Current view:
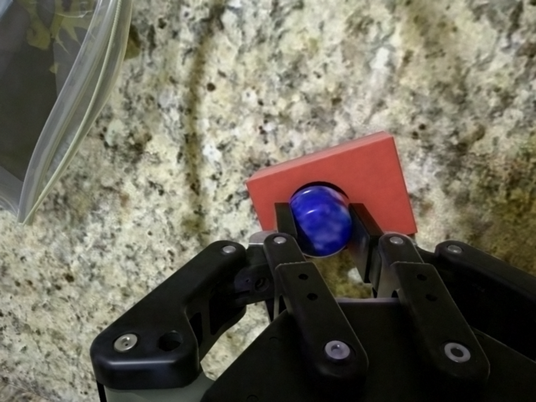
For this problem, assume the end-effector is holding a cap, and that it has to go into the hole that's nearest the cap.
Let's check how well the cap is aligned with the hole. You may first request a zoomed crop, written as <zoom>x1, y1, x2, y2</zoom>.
<zoom>230, 160, 370, 300</zoom>
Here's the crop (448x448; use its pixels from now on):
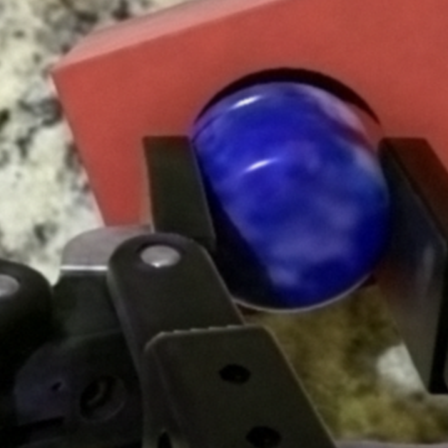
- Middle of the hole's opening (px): (286, 167)
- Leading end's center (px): (274, 167)
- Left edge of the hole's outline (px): (184, 155)
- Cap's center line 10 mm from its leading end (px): (283, 204)
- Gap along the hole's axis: 10 mm
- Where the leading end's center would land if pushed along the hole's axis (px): (277, 149)
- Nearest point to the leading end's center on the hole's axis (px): (284, 187)
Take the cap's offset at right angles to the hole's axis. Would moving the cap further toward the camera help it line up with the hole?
No
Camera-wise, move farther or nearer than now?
Farther
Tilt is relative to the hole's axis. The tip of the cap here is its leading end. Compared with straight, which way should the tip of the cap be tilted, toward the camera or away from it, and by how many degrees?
Away from the camera, 14°
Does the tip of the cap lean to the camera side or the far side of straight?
It leans to the camera side, by 14°.
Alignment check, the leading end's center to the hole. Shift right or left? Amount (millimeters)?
2 mm right
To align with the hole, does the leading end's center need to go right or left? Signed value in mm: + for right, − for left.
2
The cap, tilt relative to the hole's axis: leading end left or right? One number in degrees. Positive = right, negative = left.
-12
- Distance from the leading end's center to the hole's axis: 4 mm
